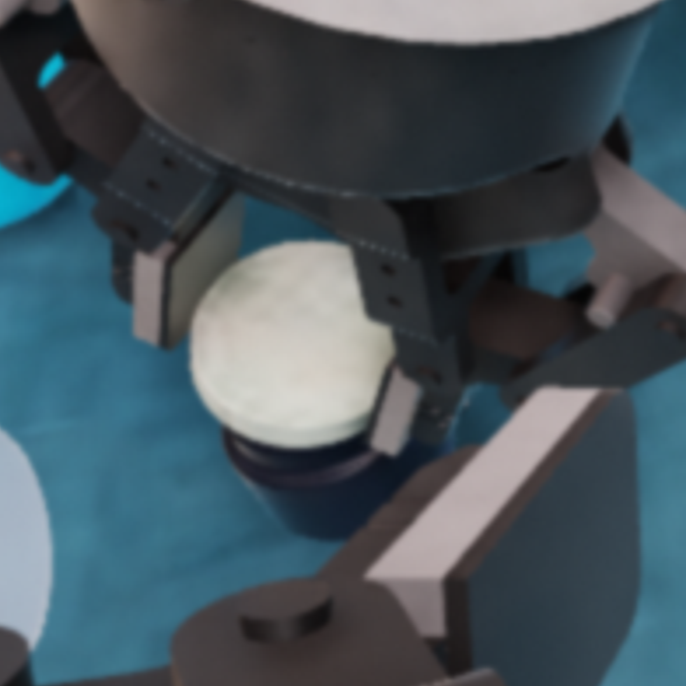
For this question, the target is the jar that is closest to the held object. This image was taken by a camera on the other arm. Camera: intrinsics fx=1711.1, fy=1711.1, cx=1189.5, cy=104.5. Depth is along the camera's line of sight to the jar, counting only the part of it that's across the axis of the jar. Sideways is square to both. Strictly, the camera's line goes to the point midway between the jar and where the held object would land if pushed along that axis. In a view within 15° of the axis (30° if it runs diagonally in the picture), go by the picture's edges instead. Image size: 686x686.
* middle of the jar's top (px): (308, 375)
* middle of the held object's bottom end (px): (306, 352)
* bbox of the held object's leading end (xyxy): [190, 262, 415, 448]
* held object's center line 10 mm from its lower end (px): (309, 332)
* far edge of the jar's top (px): (274, 321)
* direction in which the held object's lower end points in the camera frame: [-0.44, 0.50, 0.74]
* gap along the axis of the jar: 9.8 mm
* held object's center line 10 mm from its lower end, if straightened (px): (289, 323)
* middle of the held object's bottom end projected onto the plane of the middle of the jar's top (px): (322, 379)
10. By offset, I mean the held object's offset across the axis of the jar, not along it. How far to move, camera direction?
2.5 mm away from the camera.
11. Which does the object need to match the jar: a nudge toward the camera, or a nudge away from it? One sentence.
It needs a nudge away from the camera.
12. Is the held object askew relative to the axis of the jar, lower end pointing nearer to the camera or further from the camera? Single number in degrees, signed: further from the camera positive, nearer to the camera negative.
21
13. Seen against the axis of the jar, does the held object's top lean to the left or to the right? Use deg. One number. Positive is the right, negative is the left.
13
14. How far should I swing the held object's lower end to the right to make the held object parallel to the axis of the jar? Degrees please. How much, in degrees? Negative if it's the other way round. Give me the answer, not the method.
13
